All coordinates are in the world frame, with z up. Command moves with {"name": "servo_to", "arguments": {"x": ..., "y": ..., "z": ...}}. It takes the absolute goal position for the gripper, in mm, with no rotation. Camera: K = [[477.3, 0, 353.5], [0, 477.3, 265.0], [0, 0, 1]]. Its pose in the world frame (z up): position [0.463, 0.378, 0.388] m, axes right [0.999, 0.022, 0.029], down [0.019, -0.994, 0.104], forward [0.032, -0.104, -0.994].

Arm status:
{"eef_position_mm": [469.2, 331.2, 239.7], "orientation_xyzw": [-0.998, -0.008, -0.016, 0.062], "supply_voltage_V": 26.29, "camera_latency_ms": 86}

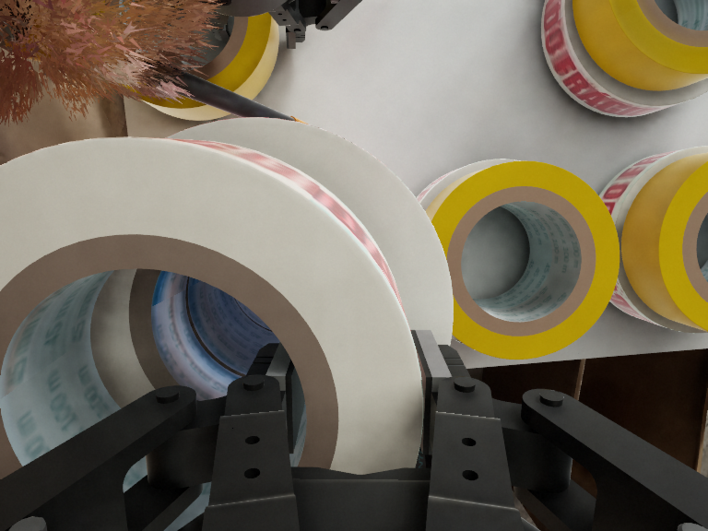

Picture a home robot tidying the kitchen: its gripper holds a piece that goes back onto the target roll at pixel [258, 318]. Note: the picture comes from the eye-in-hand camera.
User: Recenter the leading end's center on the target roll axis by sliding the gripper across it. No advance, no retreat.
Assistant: {"name": "servo_to", "arguments": {"x": 485.2, "y": 339.1, "z": 239.7}}
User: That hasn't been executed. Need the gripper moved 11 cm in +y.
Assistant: {"name": "servo_to", "arguments": {"x": 469.2, "y": 441.2, "z": 239.7}}
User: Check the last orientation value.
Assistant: [-0.998, -0.008, -0.016, 0.062]
